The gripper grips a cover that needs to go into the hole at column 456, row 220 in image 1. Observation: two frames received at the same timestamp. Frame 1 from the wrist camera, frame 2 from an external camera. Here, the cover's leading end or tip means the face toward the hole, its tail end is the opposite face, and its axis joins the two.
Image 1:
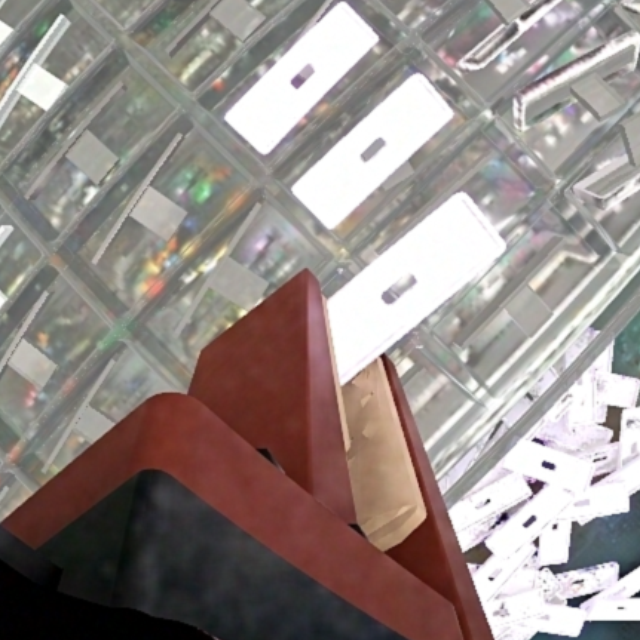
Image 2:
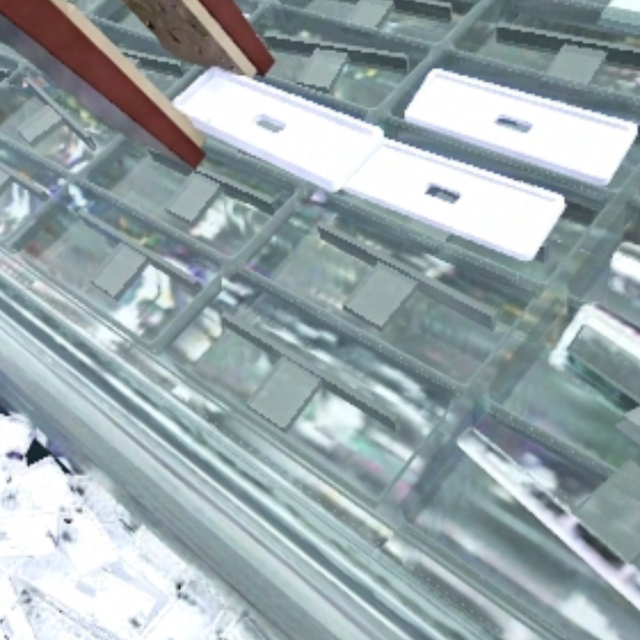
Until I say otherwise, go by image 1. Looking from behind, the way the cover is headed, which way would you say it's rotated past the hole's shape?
Clockwise.
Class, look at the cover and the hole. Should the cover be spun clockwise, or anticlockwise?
anticlockwise
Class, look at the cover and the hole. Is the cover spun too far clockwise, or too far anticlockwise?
clockwise
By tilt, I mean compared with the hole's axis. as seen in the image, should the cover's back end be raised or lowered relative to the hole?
it should be raised.
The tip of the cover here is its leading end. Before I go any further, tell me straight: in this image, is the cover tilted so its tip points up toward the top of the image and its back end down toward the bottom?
Yes
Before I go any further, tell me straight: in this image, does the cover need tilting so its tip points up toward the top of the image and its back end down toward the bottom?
No
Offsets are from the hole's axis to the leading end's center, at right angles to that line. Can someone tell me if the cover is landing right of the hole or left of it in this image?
It's landing left of it.
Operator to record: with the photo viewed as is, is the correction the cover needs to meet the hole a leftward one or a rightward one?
Rightward
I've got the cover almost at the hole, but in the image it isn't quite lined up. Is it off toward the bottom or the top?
bottom
